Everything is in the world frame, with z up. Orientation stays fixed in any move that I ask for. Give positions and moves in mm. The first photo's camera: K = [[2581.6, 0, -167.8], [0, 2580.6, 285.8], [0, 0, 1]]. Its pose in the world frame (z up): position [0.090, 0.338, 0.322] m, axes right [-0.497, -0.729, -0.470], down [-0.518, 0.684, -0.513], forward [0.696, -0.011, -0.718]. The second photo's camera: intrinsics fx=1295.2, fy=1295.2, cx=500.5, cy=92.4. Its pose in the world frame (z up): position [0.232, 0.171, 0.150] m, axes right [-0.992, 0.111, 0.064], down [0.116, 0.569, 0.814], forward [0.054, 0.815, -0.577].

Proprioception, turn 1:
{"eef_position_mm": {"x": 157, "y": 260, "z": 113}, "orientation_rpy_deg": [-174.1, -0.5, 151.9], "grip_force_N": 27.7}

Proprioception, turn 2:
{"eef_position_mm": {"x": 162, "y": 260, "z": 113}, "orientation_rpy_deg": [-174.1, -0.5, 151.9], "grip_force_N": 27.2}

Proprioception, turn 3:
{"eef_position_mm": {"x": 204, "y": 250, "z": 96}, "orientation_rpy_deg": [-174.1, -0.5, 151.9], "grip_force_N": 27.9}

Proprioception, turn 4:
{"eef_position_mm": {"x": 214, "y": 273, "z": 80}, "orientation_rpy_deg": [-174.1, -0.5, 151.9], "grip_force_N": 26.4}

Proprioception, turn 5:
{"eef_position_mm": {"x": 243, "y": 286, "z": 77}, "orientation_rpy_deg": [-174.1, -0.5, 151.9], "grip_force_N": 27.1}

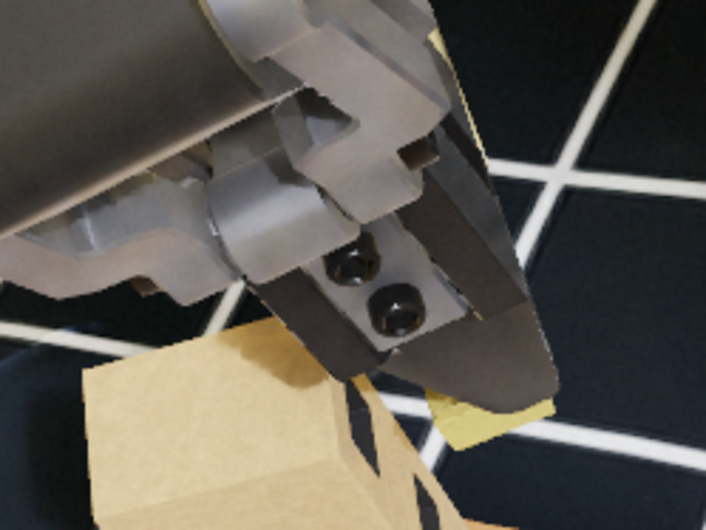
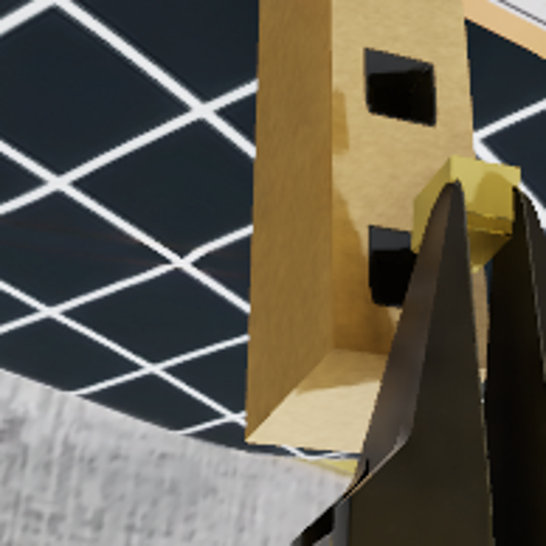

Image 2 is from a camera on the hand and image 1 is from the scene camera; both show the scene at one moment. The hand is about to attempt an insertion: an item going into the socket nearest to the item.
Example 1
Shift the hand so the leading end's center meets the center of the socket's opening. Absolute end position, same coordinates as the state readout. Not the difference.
{"x": 248, "y": 293, "z": 77}
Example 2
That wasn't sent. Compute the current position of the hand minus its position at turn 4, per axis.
{"x": 29, "y": 13, "z": -3}
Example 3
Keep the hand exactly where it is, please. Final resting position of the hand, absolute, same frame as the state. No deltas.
{"x": 243, "y": 286, "z": 77}
